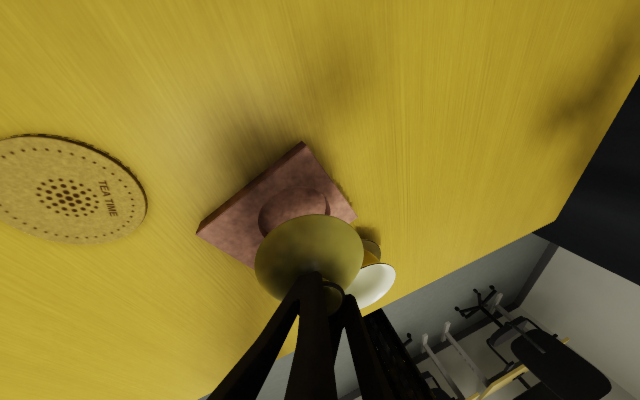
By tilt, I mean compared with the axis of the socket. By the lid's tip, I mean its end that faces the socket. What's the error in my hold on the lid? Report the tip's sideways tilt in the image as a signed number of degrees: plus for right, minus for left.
5°
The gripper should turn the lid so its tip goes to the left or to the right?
So the tip goes to the left.
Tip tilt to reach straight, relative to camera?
8° toward the camera.
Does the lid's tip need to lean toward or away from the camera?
It needs to lean toward the camera.
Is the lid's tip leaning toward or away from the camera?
It's leaning away from the camera.
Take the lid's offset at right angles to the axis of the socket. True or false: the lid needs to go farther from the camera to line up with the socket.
True
